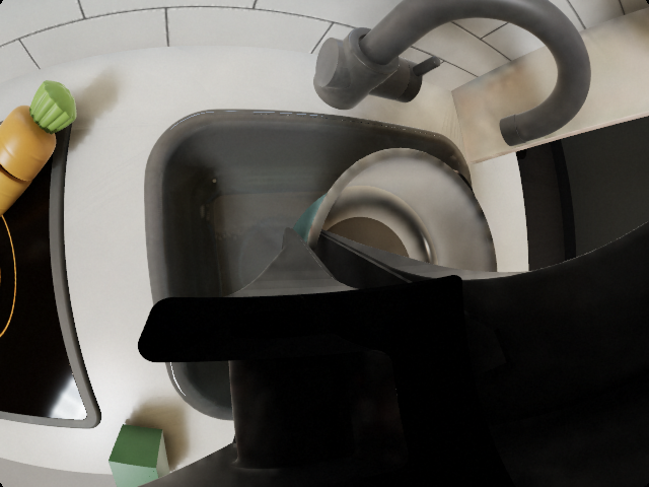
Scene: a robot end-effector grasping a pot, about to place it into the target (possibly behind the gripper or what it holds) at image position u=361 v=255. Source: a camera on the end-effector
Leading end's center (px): [365, 281]
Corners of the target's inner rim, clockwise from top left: [159, 120], [460, 143], [476, 334], [194, 422]
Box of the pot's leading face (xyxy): [288, 202, 421, 360]
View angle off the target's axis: 31°
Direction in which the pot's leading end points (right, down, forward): [-0.44, 0.10, 0.89]
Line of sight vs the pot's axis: 35°
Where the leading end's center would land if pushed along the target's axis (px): [361, 281]
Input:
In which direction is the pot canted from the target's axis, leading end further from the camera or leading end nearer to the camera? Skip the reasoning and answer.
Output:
Nearer
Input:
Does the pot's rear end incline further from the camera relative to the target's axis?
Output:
Yes
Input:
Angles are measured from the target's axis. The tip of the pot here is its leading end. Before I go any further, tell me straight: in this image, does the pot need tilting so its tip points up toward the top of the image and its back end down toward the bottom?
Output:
Yes
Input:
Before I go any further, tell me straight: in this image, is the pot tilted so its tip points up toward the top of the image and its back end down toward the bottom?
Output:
No
